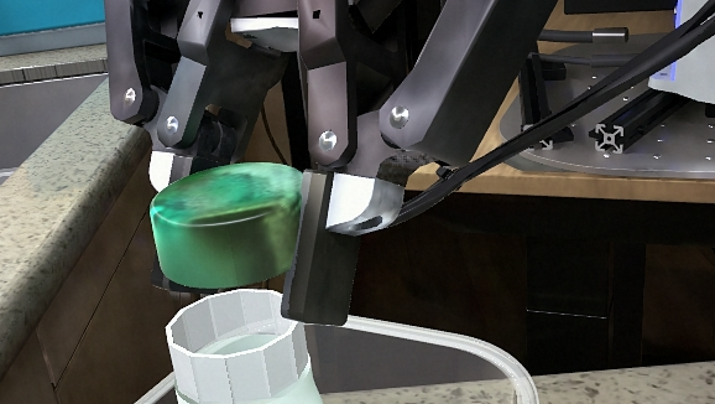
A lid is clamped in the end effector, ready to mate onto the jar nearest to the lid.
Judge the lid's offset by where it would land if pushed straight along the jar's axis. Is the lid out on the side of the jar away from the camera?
Yes
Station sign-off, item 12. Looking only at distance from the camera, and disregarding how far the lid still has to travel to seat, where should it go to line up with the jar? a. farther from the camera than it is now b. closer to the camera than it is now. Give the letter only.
b
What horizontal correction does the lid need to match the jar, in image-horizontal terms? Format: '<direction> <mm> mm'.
left 5 mm
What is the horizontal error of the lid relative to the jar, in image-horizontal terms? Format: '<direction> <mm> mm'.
right 5 mm
